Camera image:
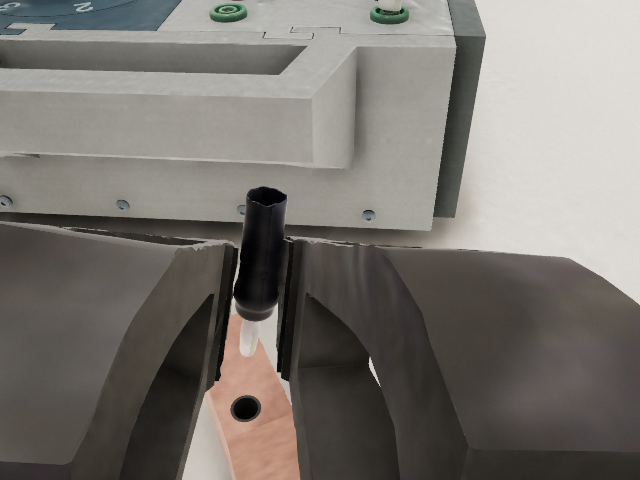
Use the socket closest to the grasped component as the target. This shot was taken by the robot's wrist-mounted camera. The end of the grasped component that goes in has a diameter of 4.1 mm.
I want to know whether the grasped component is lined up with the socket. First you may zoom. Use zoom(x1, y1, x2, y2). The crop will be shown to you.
zoom(120, 210, 360, 450)
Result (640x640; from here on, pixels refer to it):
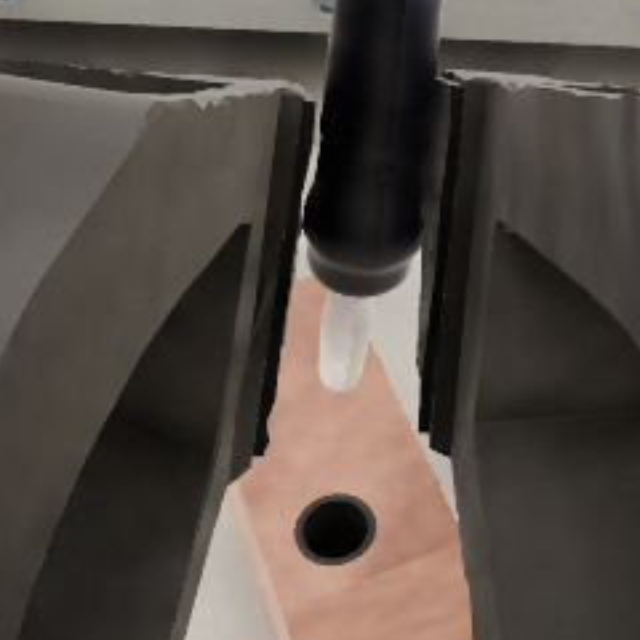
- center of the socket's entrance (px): (335, 529)
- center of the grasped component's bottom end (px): (339, 379)
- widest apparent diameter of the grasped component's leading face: 43 px
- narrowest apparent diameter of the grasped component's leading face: 34 px
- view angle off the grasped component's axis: 39°
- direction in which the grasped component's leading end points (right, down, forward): [-0.15, 0.76, 0.64]
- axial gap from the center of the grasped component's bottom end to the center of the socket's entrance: 21.3 mm
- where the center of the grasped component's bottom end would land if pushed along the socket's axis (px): (362, 525)
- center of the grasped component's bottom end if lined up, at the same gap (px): (309, 383)
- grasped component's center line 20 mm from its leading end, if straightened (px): (312, 211)
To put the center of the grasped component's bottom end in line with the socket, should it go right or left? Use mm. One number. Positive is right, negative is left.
-2.5
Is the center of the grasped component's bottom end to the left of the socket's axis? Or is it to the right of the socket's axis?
right
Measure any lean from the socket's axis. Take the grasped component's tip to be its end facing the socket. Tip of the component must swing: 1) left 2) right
2
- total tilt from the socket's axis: 10°
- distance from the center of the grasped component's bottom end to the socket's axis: 2.5 mm
